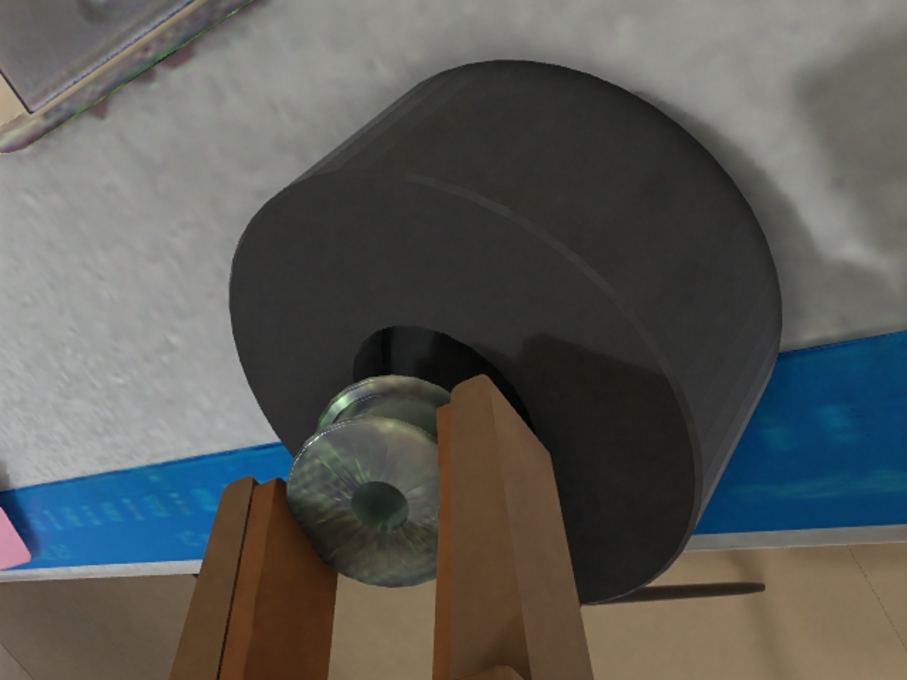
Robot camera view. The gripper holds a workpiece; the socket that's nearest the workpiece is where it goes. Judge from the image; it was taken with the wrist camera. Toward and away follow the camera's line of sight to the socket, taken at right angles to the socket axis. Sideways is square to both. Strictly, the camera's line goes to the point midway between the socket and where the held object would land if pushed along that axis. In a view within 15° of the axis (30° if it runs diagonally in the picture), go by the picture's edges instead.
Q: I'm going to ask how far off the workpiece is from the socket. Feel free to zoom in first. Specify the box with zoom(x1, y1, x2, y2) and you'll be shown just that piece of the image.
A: zoom(300, 210, 630, 540)
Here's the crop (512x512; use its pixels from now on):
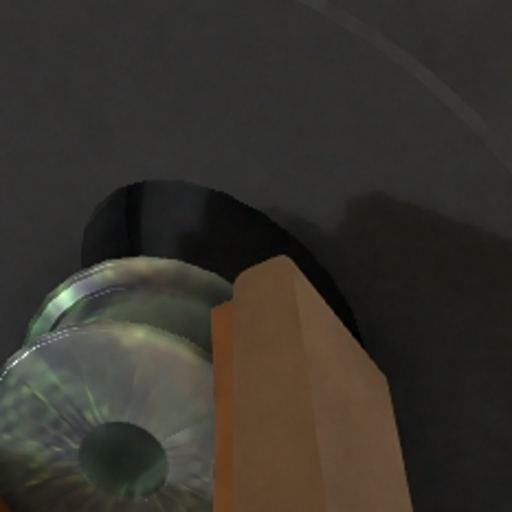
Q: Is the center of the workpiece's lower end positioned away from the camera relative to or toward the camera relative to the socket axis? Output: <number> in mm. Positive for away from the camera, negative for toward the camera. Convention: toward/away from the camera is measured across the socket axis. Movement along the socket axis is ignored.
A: -0.7
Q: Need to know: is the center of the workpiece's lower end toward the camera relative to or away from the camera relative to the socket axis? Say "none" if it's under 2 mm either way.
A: none
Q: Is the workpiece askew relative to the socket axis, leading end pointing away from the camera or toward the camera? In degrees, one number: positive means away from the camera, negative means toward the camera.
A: 23
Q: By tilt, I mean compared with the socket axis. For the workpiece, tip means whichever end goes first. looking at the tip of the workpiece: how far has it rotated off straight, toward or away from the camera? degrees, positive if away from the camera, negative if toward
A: +23°
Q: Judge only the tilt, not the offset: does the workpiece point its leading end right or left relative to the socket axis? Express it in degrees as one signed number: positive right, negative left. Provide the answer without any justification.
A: -8
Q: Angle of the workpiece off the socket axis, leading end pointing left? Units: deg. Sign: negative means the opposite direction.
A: 8
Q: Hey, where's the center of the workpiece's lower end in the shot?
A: [158, 382]
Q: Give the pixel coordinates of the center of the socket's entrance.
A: [218, 315]
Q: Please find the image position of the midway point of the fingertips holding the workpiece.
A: [128, 410]
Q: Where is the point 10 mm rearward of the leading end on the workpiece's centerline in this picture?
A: [125, 455]
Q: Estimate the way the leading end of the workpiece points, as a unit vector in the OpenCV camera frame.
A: [0.18, -0.40, 0.90]
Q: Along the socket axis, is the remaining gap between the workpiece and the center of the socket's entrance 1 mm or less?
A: No
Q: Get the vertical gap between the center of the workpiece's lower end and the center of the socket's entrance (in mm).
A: 8.8
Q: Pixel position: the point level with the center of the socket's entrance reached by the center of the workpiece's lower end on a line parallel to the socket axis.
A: [218, 309]
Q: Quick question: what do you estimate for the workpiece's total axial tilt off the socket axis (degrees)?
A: 24
